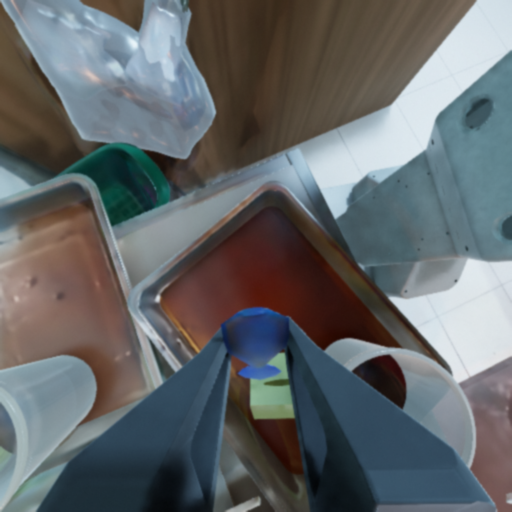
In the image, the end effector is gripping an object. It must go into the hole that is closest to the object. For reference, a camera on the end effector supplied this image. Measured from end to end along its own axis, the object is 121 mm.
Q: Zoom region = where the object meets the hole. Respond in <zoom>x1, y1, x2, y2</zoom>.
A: <zoom>170, 240, 370, 440</zoom>
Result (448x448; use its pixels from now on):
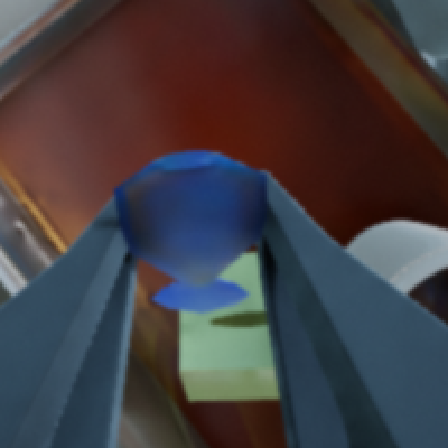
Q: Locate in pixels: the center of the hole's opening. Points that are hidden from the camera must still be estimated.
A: (249, 319)
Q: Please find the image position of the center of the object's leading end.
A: (202, 308)
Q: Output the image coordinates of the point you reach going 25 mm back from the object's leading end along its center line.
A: (201, 294)
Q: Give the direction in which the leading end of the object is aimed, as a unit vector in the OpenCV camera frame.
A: [0.03, 0.66, 0.75]
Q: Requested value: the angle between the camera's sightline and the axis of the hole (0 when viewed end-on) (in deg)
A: 17.0
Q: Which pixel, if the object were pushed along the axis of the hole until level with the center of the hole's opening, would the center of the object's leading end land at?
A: (206, 333)
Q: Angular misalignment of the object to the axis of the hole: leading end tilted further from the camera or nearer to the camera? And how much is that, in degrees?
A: 9.1° further
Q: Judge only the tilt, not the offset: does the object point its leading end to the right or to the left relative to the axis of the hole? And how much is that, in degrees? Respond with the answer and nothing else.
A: 2.1° left
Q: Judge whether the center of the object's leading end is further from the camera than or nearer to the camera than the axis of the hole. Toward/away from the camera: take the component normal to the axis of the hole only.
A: nearer
